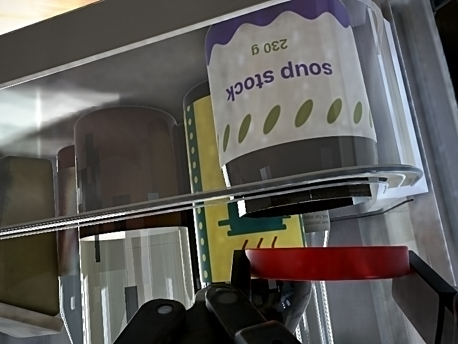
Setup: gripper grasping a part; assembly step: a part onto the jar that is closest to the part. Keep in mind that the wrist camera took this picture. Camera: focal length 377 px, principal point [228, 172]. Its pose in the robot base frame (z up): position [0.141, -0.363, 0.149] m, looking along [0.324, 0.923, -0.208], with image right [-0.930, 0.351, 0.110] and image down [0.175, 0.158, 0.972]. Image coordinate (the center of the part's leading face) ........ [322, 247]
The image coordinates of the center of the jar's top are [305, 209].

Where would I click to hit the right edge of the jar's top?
[374, 200]

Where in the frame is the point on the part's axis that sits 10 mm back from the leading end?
[324, 272]

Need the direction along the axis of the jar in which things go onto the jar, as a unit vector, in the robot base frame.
[0.00, 0.00, -1.00]

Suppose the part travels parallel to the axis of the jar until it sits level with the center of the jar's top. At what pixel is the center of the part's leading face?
[316, 206]

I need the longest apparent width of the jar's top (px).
133

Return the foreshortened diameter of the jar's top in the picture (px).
12

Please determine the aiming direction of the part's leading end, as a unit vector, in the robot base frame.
[-0.09, 0.03, -1.00]

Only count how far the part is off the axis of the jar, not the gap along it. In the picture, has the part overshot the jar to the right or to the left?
It has overshot to the right.

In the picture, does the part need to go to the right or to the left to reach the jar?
It needs to go to the left.

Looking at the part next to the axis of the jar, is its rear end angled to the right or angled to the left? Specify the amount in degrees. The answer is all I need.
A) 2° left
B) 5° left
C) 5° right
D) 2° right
B

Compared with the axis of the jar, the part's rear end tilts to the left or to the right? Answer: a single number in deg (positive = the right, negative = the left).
-5

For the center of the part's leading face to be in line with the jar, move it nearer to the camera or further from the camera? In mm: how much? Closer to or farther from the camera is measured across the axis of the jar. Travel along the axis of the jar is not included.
Hard to tell from this view: probably between 3.0 mm nearer and 17.0 mm further. A closer look or another angle would help.

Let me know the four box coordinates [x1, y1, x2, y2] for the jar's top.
[240, 197, 372, 218]

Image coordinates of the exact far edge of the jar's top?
[306, 214]

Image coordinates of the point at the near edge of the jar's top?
[302, 202]

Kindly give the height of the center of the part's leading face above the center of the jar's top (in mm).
16.8

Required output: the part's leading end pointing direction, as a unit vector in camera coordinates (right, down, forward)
[-0.02, -0.98, 0.20]

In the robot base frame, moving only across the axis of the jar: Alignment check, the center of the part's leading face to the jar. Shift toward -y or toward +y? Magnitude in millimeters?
Can't tell exactly from this view: somewhere between 0.0 mm and 11.0 mm +y. I'd look again from closer, or from another side.

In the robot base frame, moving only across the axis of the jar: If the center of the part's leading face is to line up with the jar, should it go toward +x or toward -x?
+x

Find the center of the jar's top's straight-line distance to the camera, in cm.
16.9 cm

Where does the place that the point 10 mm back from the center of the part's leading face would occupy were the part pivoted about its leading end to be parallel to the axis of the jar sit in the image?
[326, 272]
